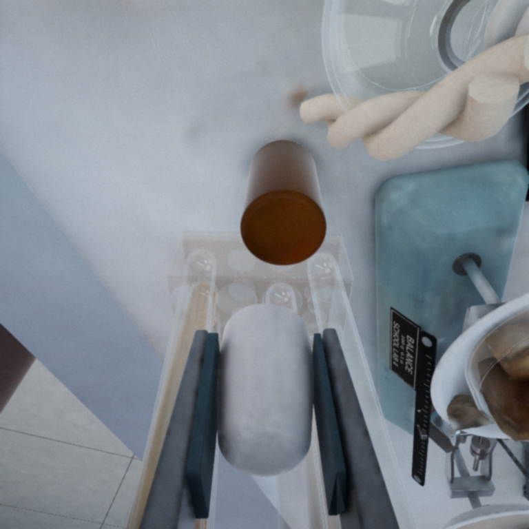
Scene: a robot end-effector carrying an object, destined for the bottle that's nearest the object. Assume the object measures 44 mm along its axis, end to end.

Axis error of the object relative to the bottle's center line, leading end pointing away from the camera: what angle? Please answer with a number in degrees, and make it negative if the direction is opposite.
4
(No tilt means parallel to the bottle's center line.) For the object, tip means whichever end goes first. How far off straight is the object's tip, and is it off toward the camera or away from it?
4°, away from the camera
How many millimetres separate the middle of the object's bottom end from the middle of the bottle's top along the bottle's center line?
26.7 mm
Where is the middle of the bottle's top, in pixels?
(284,233)
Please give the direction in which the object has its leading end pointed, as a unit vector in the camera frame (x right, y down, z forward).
[0.02, -0.53, 0.85]
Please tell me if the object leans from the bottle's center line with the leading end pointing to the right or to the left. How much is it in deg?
0°
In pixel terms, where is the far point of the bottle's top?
(283,267)
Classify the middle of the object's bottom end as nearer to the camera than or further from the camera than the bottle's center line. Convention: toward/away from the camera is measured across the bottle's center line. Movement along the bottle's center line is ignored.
Further
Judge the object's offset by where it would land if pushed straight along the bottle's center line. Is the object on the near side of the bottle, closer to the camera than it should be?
No
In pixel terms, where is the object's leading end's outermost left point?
(223,336)
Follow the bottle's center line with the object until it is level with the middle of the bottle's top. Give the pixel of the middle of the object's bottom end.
(267,288)
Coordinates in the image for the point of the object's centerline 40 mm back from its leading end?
(264,442)
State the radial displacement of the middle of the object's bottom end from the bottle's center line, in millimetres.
26.2 mm
